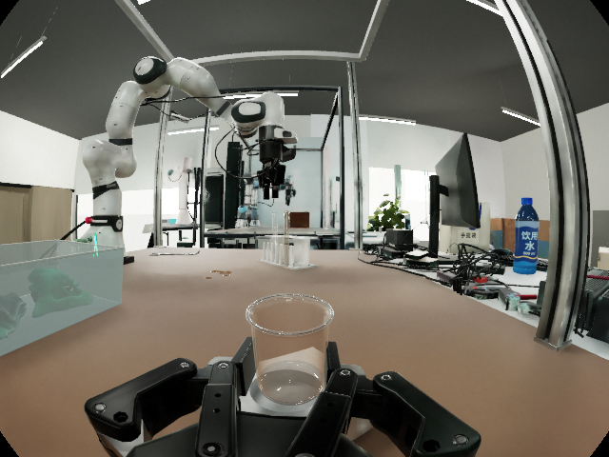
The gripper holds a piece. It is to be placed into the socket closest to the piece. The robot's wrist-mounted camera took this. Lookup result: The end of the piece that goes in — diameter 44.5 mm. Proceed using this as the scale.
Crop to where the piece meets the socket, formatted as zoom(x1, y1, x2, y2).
zoom(200, 257, 400, 457)
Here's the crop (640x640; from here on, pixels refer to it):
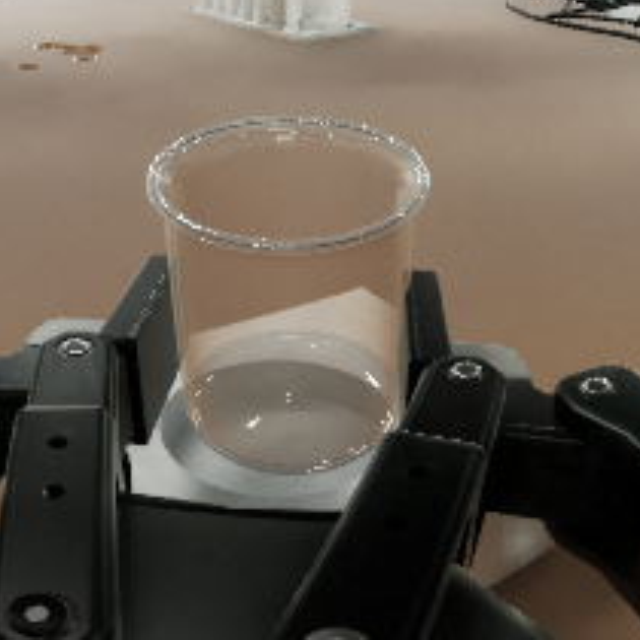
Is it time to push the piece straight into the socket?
Not yet. Tilt the piece's top 8 deg away from the viewer, pivoting on its leading end. Shift the piece 3 mm to the left. Then slide it straight in.
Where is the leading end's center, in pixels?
(292, 408)
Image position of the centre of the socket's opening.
(277, 421)
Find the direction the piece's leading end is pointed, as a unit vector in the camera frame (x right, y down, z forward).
[-0.01, 0.99, 0.16]
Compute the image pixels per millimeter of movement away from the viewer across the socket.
2.7
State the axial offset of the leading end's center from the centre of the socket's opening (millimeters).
3 mm
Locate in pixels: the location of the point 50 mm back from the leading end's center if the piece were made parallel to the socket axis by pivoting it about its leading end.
(290, 196)
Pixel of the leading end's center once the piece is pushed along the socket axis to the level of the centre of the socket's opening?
(293, 419)
